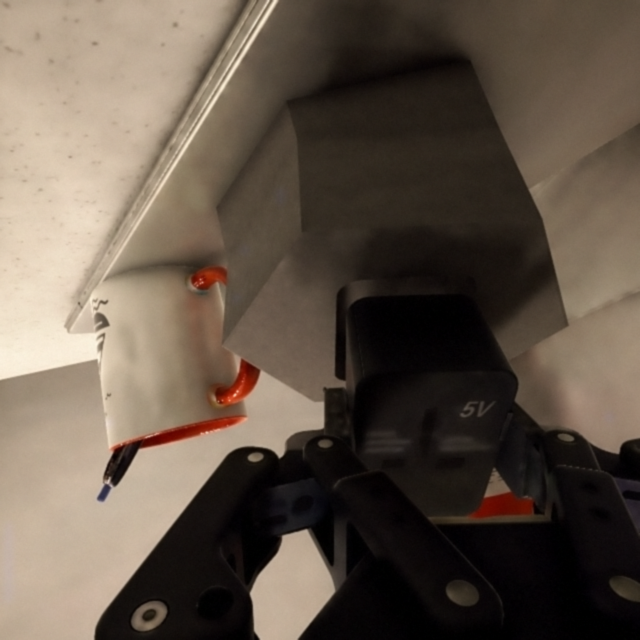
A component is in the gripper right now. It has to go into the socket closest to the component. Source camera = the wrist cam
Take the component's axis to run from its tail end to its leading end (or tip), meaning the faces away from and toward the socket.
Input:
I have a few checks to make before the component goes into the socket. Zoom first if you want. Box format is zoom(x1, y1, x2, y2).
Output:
zoom(220, 240, 530, 550)
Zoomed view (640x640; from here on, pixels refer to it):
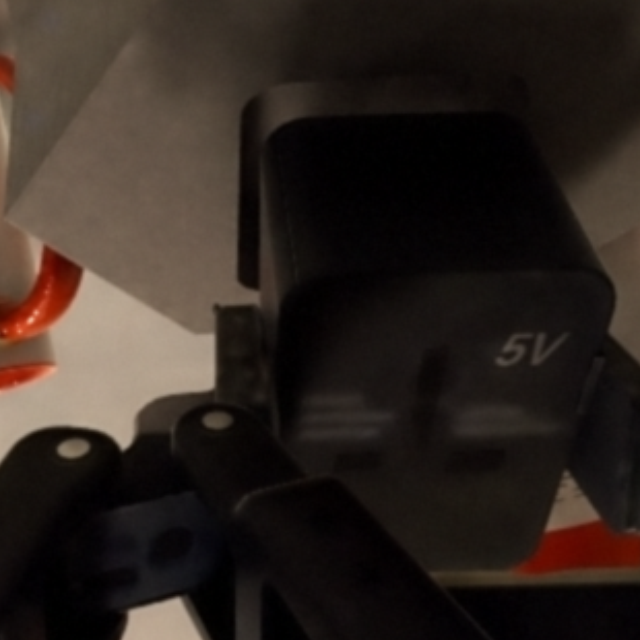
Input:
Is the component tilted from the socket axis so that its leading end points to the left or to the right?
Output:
Left
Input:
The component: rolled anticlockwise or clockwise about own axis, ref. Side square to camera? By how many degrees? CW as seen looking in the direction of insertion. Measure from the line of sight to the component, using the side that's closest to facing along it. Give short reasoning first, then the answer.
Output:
Across its leading end, its midline runs from [258, 280] to [504, 273]
Square to the camera, that would run from [262, 302] to [505, 250]
So it's rolled about 15° clockwise
Final answer: 15° clockwise
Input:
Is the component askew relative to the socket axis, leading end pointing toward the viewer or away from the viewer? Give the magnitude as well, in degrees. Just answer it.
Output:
21° away
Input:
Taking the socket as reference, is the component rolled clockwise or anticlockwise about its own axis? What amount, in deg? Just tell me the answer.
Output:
0°
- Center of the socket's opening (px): [364, 200]
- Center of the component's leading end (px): [381, 276]
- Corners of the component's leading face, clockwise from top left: [260, 115], [540, 107], [476, 403], [257, 409]
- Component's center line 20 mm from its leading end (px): [400, 353]
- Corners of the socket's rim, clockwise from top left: [241, 85], [546, 68], [451, 281], [236, 293]
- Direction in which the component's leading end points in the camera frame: [-0.01, -0.58, 0.81]
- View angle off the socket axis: 60°
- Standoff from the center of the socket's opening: 17.7 mm
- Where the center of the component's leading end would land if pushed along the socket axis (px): [367, 199]
